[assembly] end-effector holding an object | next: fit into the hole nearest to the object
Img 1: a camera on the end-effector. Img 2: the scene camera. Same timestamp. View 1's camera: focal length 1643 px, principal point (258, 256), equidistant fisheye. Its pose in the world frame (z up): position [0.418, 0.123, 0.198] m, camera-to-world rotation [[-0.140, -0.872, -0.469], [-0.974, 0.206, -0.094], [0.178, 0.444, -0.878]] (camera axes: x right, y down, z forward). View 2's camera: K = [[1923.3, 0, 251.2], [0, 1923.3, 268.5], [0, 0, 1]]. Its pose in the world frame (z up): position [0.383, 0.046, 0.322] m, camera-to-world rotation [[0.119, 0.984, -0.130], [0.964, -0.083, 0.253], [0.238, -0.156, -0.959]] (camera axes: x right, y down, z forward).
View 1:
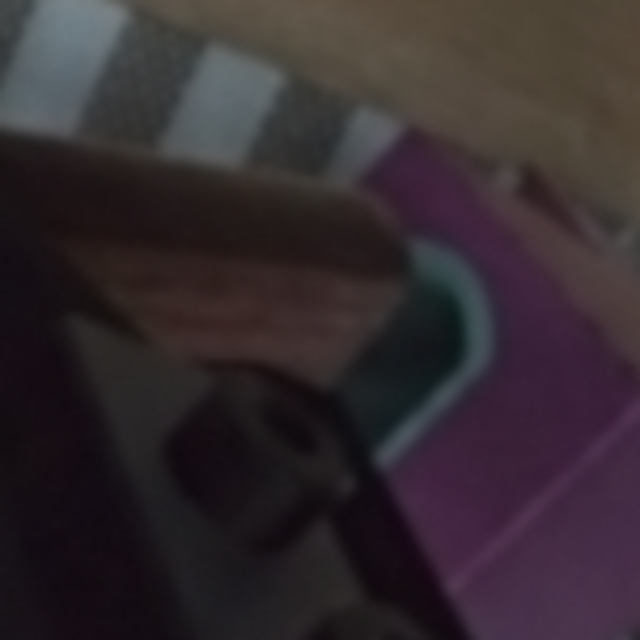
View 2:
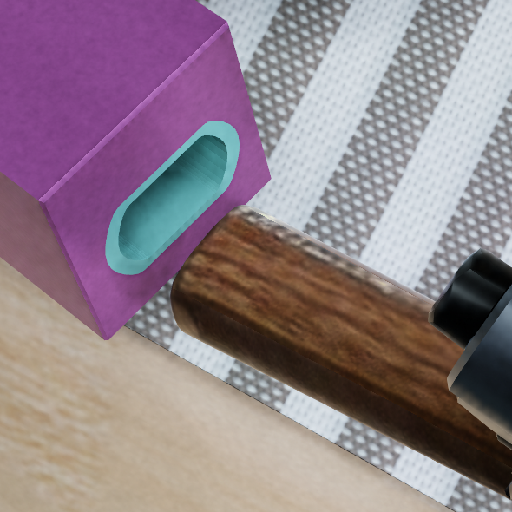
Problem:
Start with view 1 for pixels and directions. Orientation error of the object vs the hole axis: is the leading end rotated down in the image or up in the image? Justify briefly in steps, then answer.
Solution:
Leading end at (332, 294)
30 mm back along its center line: (130, 268)
If it were straight, that would be at (130, 202)
The difference has a component of 60.0 px down in the image
At about 14.06 px/mm, that's 60.0 / 14.06 = 4.3 mm
Its rear end leans asin(4.3 / 30) = 8° that way, so its leading end points up in the image
Answer: Up
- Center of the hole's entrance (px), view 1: (370, 365)
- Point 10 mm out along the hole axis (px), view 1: (316, 344)
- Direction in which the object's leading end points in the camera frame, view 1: [0.52, 0.08, 0.85]
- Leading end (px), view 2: (206, 262)
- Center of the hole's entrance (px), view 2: (173, 198)
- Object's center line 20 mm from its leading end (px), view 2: (323, 323)
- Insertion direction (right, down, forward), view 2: [-0.72, -0.53, 0.45]
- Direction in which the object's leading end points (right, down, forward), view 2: [-0.76, -0.39, 0.52]
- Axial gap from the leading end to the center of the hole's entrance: 8.9 mm
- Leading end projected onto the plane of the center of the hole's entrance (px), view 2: (159, 227)
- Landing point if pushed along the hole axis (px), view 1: (379, 316)
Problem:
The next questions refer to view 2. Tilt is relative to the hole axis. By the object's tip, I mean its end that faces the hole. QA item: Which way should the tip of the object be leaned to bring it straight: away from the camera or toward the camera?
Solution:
The tip should be leaned 5° toward the camera.
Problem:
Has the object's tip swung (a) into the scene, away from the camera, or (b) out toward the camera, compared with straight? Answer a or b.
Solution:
a
